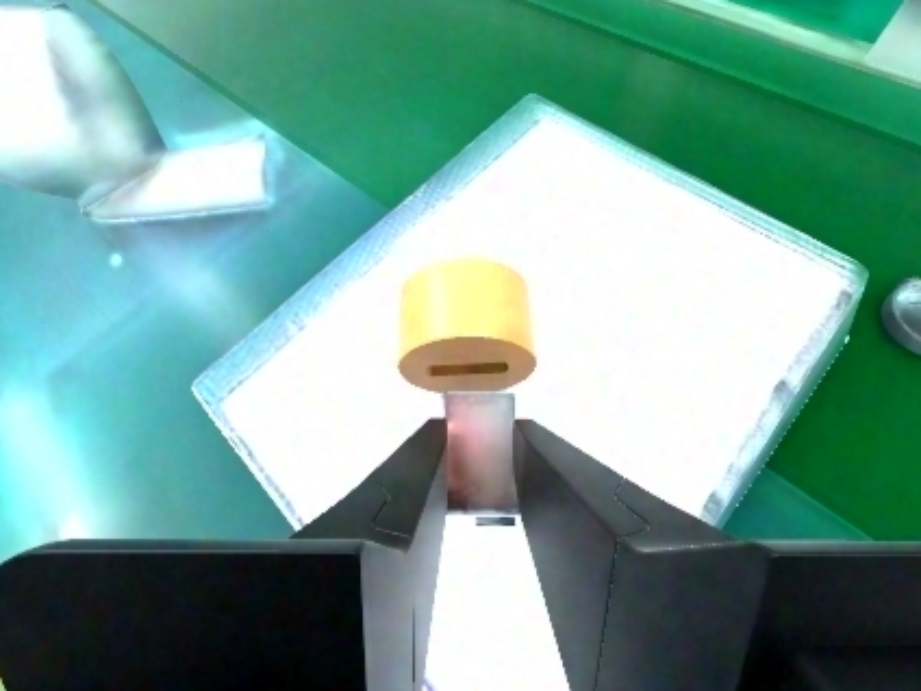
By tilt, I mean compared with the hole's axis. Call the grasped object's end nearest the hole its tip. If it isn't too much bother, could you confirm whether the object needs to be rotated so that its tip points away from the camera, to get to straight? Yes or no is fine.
Yes

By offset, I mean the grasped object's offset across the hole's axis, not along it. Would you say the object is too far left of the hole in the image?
No
